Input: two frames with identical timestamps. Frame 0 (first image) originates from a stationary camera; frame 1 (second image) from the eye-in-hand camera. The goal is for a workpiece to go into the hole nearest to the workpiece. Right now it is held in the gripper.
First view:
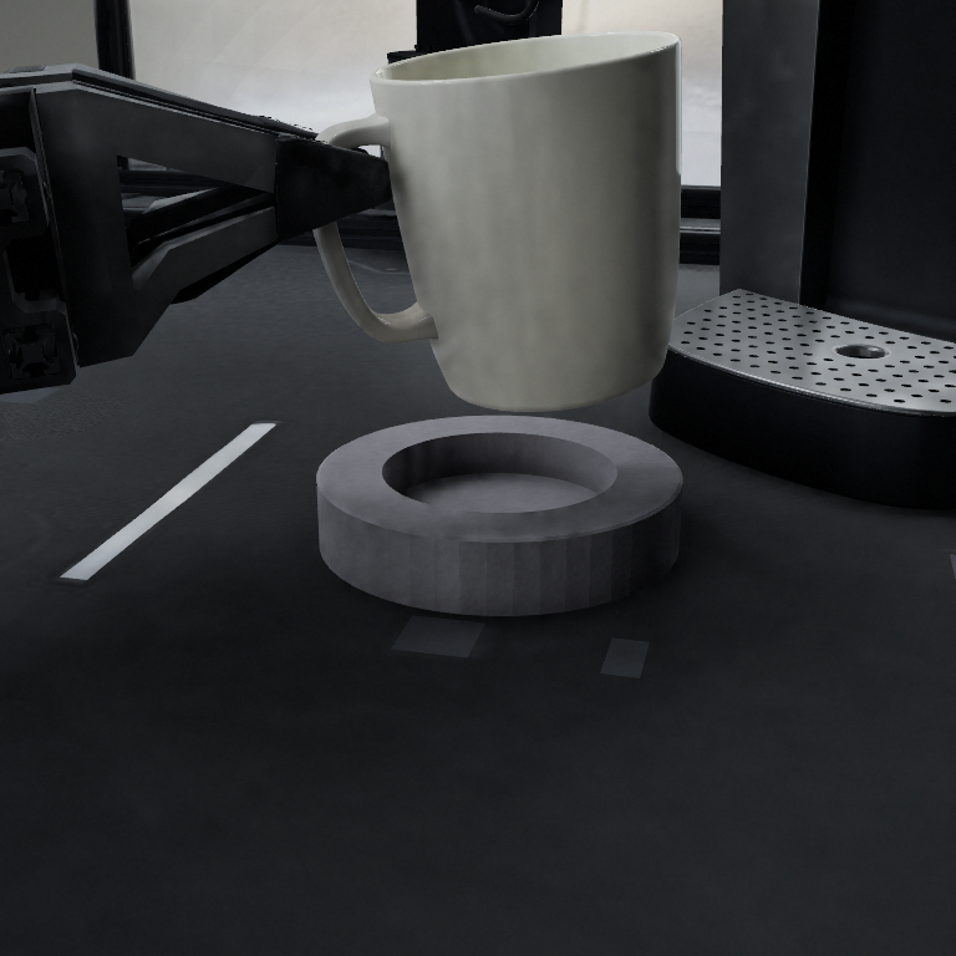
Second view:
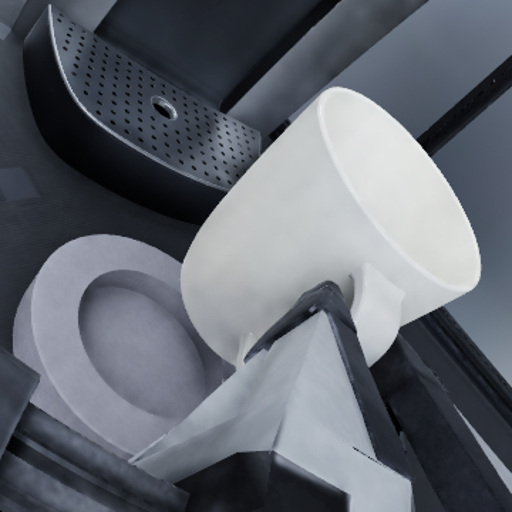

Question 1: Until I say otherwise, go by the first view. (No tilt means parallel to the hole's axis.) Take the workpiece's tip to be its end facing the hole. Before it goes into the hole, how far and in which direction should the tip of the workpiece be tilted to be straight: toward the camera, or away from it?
3° toward the camera
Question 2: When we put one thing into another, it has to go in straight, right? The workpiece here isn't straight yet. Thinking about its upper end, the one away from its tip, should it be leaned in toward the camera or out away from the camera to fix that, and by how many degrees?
Out away from the camera, 3 degrees.
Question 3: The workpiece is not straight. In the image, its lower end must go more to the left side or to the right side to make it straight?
left
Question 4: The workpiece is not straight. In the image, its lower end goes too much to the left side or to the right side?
right
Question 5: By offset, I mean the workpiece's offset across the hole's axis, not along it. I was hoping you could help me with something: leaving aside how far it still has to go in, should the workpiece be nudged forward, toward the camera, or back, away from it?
back
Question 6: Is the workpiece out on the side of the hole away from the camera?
No
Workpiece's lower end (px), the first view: (555, 376)
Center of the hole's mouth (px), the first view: (499, 469)
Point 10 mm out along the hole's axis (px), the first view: (499, 437)
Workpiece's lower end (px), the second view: (241, 305)
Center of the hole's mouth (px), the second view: (154, 340)
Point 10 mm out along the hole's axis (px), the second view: (167, 328)
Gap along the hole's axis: 33 mm
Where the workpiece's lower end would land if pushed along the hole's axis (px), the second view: (195, 345)
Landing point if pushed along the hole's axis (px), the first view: (553, 486)
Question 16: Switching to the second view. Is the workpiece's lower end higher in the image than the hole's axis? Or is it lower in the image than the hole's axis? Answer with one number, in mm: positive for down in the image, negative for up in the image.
13
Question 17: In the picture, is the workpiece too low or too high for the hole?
It's too low in the picture.
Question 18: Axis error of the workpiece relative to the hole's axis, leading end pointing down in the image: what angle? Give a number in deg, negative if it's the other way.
-4
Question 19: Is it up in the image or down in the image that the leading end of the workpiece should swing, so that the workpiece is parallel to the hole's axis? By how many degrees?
4° down
